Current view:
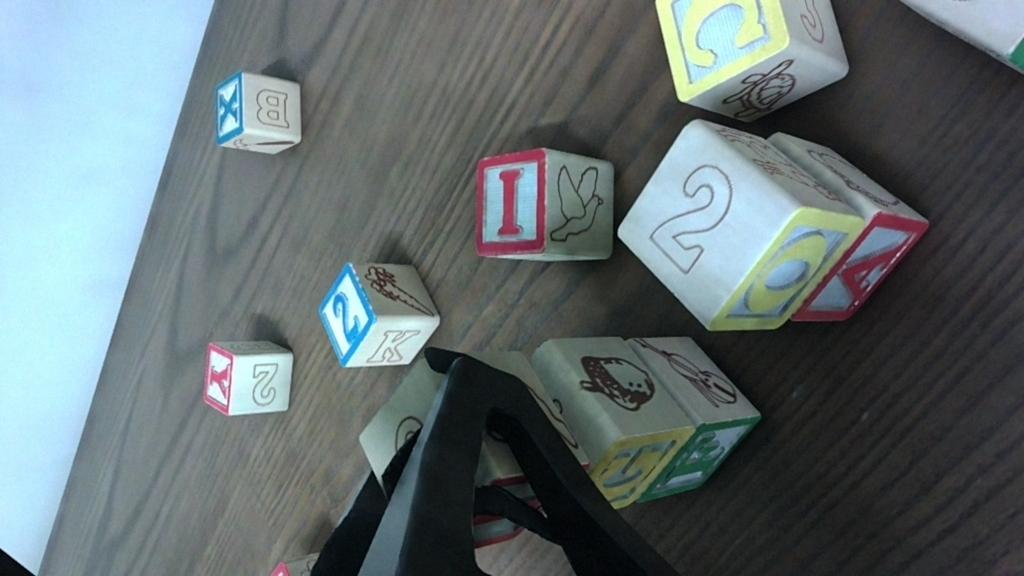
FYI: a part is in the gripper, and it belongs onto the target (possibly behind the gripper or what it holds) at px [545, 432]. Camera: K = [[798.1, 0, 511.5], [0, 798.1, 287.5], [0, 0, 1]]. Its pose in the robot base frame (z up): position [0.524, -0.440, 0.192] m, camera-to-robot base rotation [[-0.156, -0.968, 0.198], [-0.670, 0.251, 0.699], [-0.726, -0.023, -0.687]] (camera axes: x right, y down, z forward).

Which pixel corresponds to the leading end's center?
(520, 444)
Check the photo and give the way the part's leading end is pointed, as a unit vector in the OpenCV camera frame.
[0.68, 0.05, 0.73]
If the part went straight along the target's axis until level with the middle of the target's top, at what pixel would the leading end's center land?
(541, 441)
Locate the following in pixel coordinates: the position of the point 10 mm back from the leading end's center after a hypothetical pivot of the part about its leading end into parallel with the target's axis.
(487, 450)
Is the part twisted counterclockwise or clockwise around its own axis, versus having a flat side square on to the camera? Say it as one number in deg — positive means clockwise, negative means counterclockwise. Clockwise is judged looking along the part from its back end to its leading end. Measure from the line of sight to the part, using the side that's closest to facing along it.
-30
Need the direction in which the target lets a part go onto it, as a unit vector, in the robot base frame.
[0.00, 0.00, -1.00]
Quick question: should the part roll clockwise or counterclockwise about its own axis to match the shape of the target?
Counterclockwise
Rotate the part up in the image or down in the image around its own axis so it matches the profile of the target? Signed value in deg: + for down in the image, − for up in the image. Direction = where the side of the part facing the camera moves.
-5
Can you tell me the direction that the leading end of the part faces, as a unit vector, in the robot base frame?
[-0.01, 0.07, -1.00]
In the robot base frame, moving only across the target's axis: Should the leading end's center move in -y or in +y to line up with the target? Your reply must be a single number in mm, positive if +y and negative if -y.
-1.7
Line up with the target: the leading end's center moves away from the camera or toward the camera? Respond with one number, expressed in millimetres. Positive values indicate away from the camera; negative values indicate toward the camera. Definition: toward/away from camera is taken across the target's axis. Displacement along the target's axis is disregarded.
-1.7
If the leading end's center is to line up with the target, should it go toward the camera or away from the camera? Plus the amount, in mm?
1.7 mm toward
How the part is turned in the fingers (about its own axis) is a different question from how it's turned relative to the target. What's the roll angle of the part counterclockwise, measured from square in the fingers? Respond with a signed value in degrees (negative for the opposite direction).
1
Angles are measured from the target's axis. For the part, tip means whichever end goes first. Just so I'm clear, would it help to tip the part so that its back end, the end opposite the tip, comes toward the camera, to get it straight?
No
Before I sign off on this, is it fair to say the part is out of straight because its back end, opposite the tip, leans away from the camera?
No
